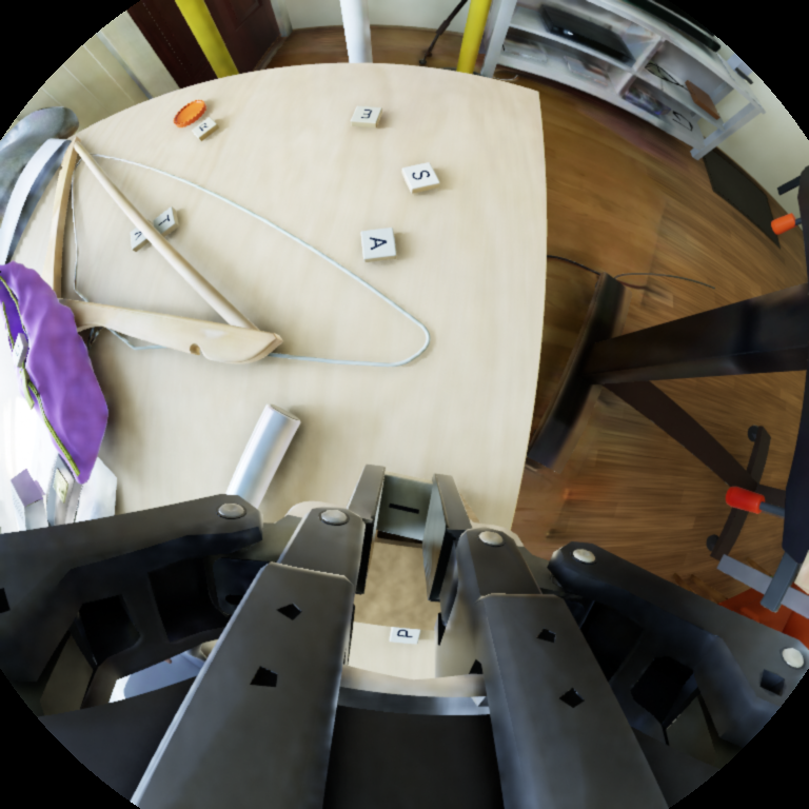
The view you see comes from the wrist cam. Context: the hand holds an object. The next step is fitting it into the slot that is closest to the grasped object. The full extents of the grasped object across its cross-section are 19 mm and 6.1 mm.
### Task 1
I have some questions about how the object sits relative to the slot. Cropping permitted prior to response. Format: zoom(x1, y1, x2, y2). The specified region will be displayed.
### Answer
zoom(300, 450, 460, 610)
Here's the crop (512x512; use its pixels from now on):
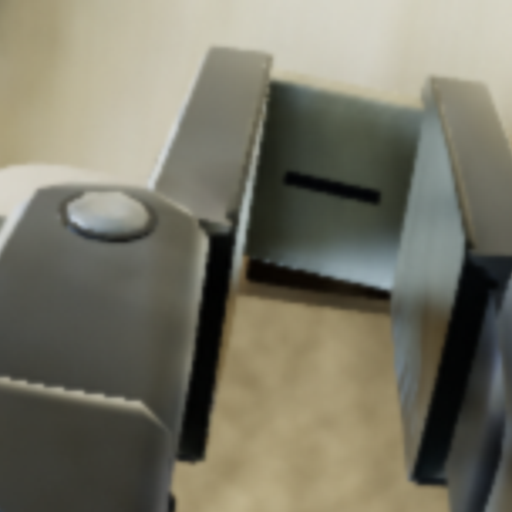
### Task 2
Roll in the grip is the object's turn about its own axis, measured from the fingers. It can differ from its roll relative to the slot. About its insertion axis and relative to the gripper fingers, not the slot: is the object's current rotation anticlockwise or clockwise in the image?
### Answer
clockwise
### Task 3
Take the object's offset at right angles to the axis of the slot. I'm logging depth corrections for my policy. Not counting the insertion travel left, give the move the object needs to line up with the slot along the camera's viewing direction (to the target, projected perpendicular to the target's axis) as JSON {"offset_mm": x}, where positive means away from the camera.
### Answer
{"offset_mm": 2.9}
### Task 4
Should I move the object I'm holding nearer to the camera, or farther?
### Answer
I should move it farther.
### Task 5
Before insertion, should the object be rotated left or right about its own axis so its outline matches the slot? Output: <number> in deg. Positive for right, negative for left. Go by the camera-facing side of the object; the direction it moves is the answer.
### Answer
15
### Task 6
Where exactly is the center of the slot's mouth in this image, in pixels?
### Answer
(344, 280)
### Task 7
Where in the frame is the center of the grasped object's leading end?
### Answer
(323, 265)
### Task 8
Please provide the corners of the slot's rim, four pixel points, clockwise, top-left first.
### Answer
(248, 252), (436, 277), (445, 307), (244, 281)
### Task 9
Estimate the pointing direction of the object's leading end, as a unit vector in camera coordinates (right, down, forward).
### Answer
[-0.16, 0.99, 0.00]
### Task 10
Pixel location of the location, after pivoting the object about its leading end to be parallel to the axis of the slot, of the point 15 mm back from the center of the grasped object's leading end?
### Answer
(347, 128)
